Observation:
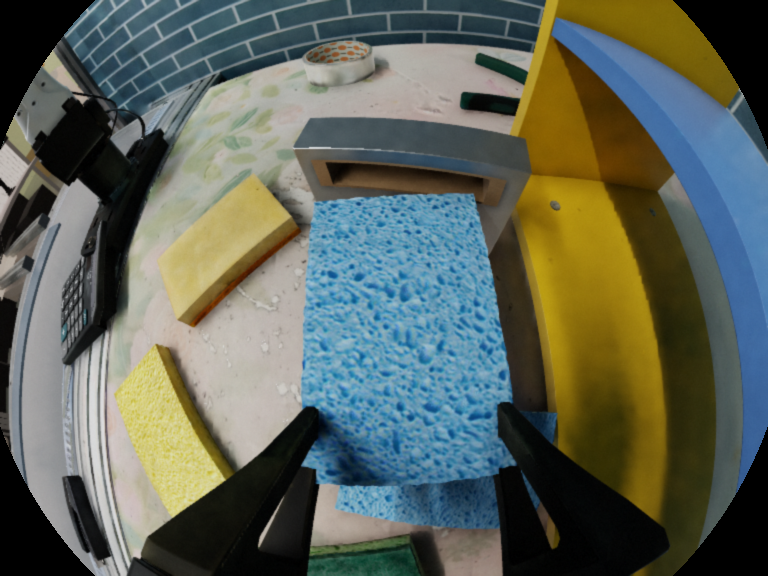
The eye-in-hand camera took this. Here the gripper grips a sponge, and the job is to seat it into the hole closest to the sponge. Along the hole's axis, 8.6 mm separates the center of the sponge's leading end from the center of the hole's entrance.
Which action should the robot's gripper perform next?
Tilt the sponge's back end 13° left and 5° farther from the camera, pivoting on its leading end. Move the sponge 3.0 mm right and 10.6 mm closer to the camera. Then slide it straight in.
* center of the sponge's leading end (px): [394, 204]
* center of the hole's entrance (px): [406, 179]
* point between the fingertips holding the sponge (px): [407, 414]
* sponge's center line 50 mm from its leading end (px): [401, 301]
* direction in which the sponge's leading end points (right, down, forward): [-0.04, -0.92, 0.39]
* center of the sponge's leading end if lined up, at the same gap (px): [403, 192]
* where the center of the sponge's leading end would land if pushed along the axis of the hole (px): [397, 191]
